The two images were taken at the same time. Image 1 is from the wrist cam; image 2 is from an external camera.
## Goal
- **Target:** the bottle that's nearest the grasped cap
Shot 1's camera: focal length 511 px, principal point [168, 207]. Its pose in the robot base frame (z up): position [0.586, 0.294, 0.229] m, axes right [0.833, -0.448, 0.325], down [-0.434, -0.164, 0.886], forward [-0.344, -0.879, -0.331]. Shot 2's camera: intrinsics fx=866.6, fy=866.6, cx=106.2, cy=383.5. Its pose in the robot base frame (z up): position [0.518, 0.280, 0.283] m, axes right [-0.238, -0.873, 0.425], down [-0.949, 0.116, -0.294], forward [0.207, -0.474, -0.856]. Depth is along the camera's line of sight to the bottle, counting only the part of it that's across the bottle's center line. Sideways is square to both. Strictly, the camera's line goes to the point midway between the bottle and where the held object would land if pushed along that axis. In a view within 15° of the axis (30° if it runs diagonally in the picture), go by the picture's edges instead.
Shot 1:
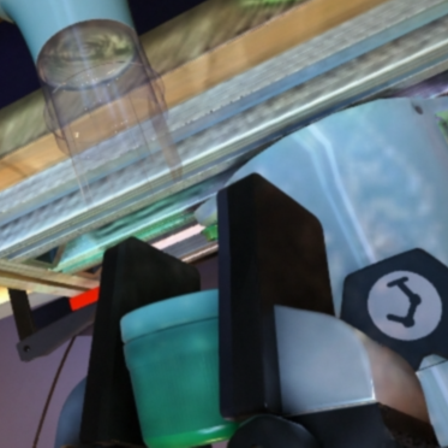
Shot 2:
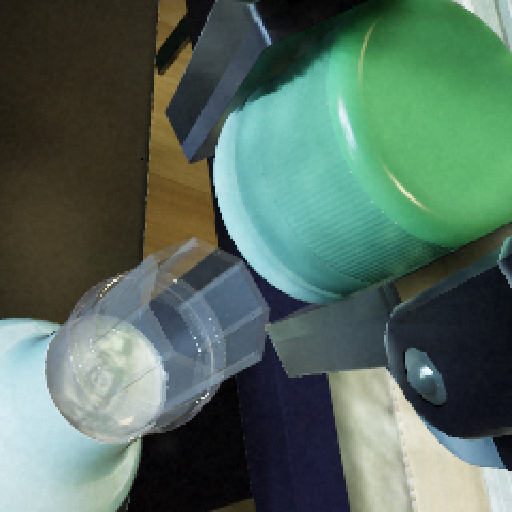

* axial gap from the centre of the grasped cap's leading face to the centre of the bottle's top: 25 mm
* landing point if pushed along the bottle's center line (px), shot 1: [148, 179]
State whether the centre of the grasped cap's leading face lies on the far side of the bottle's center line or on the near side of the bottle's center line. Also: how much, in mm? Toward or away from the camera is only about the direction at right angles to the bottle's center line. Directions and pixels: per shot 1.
near side, 2 mm
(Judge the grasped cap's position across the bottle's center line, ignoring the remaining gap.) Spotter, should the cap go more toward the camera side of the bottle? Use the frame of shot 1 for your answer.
No
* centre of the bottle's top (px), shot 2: [207, 307]
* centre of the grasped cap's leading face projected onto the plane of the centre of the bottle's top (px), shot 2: [196, 283]
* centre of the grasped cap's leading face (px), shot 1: [193, 305]
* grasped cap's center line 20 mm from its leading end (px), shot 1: [220, 430]
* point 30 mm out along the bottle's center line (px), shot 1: [187, 341]
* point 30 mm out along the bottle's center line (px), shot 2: [356, 201]
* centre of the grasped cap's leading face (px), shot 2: [313, 194]
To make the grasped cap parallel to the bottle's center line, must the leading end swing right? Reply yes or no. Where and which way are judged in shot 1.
no
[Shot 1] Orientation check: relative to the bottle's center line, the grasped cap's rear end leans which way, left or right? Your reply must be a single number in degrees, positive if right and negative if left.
-7.7
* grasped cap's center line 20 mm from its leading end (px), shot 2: [448, 112]
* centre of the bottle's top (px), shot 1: [134, 188]
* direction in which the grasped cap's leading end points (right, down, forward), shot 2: [-0.40, 0.17, 0.90]
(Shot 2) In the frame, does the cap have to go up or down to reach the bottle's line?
It has to go down in the frame.
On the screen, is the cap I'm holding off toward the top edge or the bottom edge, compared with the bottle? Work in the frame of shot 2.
top
